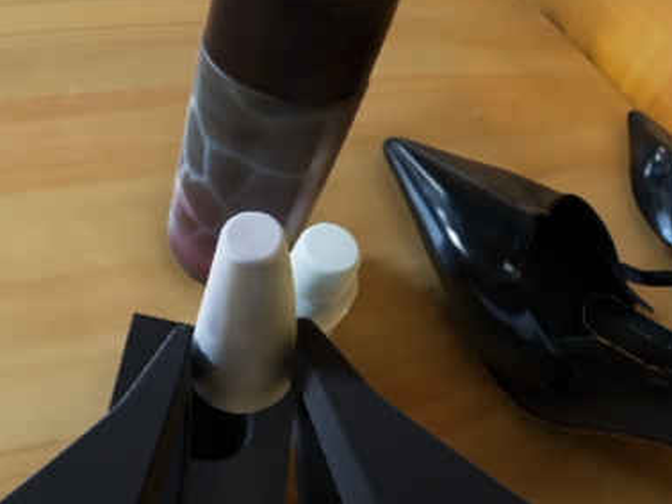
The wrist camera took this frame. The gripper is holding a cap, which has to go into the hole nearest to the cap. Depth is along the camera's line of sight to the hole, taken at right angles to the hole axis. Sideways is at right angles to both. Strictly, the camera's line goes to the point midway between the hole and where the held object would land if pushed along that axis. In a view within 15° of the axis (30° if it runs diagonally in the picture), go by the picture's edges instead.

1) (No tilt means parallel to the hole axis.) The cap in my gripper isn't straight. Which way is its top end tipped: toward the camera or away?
Toward the camera.

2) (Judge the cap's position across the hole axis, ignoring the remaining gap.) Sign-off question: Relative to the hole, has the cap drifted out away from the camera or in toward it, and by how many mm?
Out away from the camera, 6 mm

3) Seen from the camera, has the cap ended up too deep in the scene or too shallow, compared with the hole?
Too deep

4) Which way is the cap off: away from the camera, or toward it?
away

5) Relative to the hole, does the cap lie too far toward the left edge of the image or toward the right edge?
It lies too far toward the right edge.

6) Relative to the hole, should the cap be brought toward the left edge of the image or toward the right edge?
It should be brought toward the left edge.

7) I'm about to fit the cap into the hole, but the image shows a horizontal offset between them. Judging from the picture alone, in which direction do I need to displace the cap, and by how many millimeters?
Left, 2 mm.

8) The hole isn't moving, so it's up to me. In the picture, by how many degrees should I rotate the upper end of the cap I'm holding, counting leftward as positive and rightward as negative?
-7°

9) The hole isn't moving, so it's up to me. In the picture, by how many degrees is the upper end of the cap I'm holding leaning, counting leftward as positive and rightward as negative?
7°

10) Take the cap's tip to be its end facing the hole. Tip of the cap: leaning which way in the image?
Right
